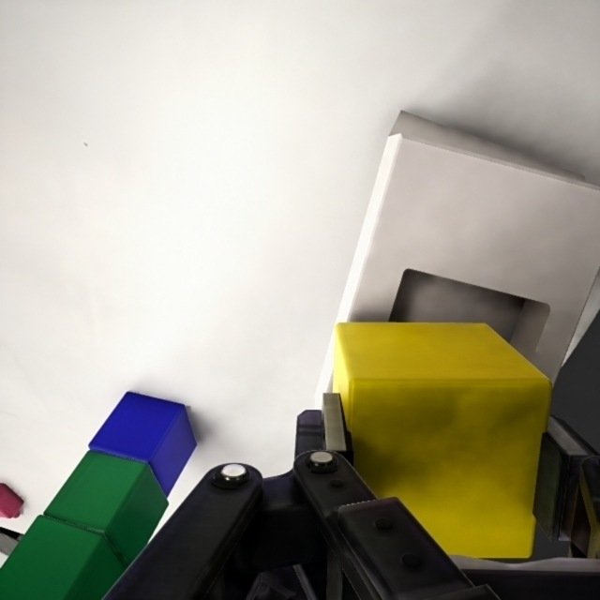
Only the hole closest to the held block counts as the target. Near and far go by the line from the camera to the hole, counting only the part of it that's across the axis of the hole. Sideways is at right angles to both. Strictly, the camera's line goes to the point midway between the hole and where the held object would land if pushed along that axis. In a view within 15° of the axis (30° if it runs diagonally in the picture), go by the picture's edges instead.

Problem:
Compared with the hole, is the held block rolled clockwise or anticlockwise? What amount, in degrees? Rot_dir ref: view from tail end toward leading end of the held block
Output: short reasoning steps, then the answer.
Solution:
Across its leading end, its midline runs from (332, 393) to (481, 394)
Matched to the hole, that would run from (335, 376) to (478, 411)
So it's rolled about 14° anticlockwise
Final answer: Anticlockwise, 14 deg

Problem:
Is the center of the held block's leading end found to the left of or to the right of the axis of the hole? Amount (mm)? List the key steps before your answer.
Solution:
Leading end at (407, 394), hole at (454, 357)
Gap along the axis ≈ 5.2 mm
Pushed straight in, it lands at (404, 388)
Its miss has a component of 58.6 px to the left
Scale that way ≈ 2.98 px/mm
Offset = 58.6 / 2.98 = 19.7 mm
Final answer: Left, 19.7 mm

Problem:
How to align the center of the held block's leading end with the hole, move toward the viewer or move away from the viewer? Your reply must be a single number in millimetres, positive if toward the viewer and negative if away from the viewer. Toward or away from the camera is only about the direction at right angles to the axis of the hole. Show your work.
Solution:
Leading end at (407, 394), hole at (454, 357)
Gap along the axis ≈ 5.2 mm
Pushed straight in, it lands at (404, 388)
Its miss has a component of 3.5 px away from the viewer
Scale that way ≈ 2.76 px/mm
Offset = 3.5 / 2.76 = 1.3 mm
Final answer: 1.3
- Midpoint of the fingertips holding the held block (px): (419, 420)
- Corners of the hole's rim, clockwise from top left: (404, 266), (552, 304), (500, 441), (361, 407)
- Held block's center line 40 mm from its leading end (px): (434, 454)
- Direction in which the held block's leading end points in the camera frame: [0.01, -0.24, 0.97]
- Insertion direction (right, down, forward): [0.01, -0.24, 0.97]
